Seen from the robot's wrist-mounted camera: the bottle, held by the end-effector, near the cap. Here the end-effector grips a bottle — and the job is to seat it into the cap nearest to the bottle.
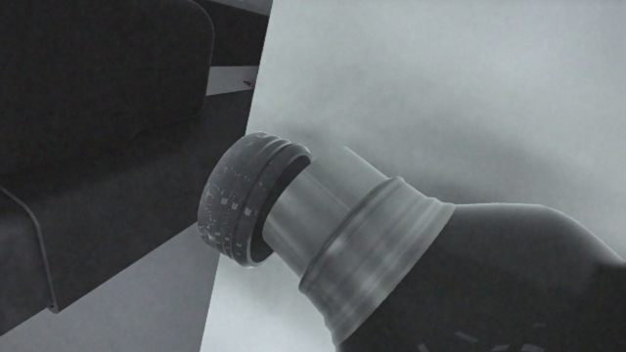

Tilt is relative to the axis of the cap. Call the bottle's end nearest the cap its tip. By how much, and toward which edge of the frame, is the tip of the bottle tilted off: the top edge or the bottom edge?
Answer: 17° toward the top edge
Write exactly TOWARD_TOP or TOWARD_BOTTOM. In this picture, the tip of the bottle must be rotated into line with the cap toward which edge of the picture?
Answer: TOWARD_BOTTOM
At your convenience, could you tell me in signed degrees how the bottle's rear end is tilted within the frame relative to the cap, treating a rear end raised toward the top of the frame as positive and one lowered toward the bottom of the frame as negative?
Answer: -17°
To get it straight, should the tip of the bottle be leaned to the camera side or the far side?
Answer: Lean it 5° to the camera side.
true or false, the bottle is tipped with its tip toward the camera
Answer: false
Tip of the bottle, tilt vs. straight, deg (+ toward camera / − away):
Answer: -5°
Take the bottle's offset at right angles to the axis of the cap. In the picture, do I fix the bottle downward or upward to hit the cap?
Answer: Fix it downward in the picture.
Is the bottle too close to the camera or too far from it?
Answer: Too close
